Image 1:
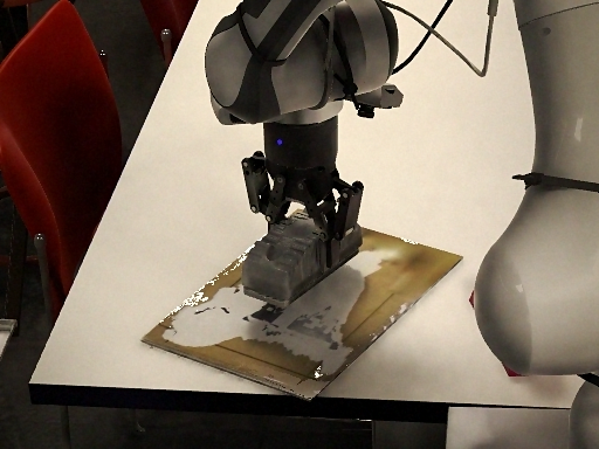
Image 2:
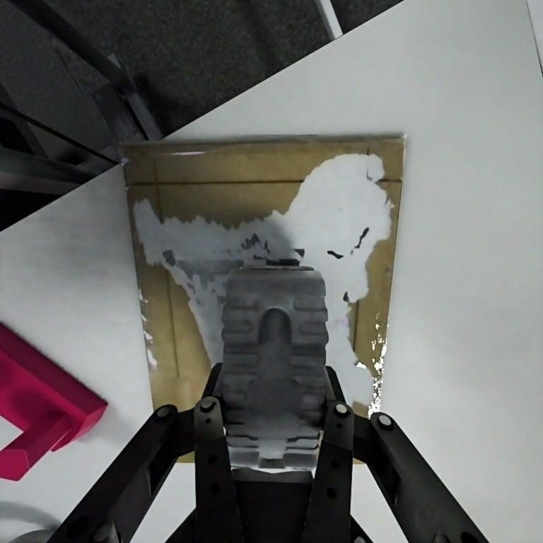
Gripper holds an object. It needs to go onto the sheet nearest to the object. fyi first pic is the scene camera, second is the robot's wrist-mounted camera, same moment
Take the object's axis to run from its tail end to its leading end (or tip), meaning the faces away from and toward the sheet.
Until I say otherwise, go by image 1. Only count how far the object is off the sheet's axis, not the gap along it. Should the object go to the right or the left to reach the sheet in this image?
The right
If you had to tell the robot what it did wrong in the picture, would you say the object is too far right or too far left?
I'd say it's too far left.
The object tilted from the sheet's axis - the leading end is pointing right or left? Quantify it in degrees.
left, 2°
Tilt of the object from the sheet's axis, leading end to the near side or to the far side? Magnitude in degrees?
near side, 3°
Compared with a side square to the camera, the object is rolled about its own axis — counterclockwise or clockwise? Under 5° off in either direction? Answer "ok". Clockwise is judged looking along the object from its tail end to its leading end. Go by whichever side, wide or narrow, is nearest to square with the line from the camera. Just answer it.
clockwise
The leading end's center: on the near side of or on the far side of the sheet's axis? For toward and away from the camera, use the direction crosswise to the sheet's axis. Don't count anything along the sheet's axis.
far side
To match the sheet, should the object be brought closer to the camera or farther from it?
Closer
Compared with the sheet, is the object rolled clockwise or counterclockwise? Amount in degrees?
clockwise, 1°
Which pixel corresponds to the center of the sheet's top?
x=305, y=296
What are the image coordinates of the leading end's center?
x=302, y=272
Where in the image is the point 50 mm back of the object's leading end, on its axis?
x=301, y=230
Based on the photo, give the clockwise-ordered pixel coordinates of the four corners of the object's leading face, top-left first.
x=240, y=293, x=318, y=238, x=361, y=252, x=284, y=309
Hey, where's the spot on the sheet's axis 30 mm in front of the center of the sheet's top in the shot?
x=303, y=272
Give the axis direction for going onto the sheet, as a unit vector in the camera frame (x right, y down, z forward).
[0.05, 0.85, 0.53]
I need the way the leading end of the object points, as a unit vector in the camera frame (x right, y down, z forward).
[0.02, 0.88, 0.48]
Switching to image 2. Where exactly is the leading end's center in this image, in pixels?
x=275, y=352
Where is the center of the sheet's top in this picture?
x=262, y=326
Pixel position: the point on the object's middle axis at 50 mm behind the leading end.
x=275, y=408
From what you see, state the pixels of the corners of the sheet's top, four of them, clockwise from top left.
x=114, y=137, x=409, y=132, x=373, y=467, x=159, y=463
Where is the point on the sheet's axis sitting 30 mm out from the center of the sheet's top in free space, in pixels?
x=260, y=344
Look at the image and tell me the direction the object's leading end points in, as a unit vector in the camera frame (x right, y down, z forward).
[0.02, -0.26, 0.96]
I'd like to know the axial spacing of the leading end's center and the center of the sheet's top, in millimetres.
19.5 mm
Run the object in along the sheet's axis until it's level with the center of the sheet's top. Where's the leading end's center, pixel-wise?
x=275, y=340
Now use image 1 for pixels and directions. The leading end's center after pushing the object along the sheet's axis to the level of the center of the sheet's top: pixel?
x=303, y=288
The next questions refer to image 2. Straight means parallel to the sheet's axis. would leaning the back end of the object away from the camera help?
no
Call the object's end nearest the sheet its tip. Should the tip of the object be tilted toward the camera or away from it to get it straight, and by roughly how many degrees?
Away from the camera, 4°
